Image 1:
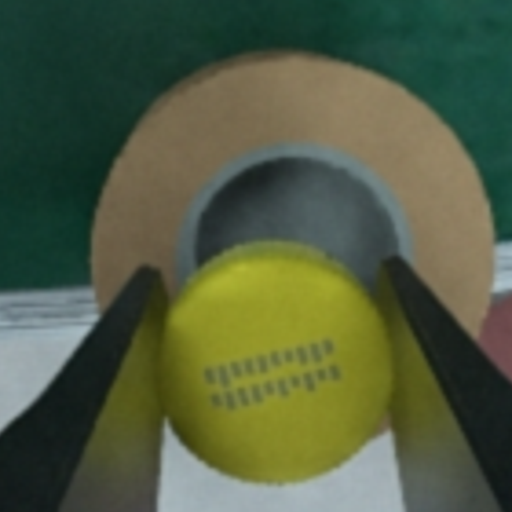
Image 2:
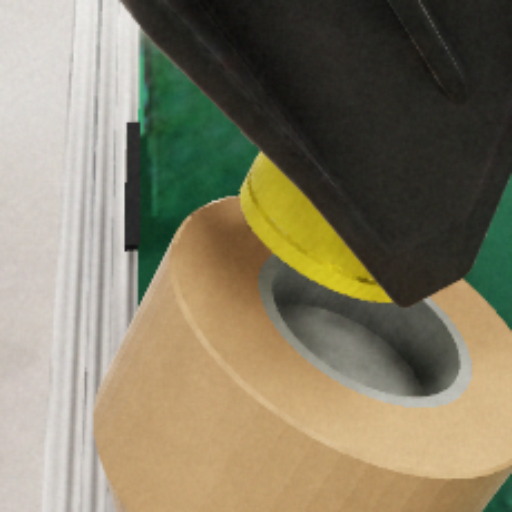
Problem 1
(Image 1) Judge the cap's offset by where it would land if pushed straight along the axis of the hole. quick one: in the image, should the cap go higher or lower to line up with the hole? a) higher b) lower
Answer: a
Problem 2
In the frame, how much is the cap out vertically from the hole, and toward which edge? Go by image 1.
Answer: 11.2 mm, toward the bottom edge
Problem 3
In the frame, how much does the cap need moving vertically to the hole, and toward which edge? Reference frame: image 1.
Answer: 11.2 mm, toward the top edge
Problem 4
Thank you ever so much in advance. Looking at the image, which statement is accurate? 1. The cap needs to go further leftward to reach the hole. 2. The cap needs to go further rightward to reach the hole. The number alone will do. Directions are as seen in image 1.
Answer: 2
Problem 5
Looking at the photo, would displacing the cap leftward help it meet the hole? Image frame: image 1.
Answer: No
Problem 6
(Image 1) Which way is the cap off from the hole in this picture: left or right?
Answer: left
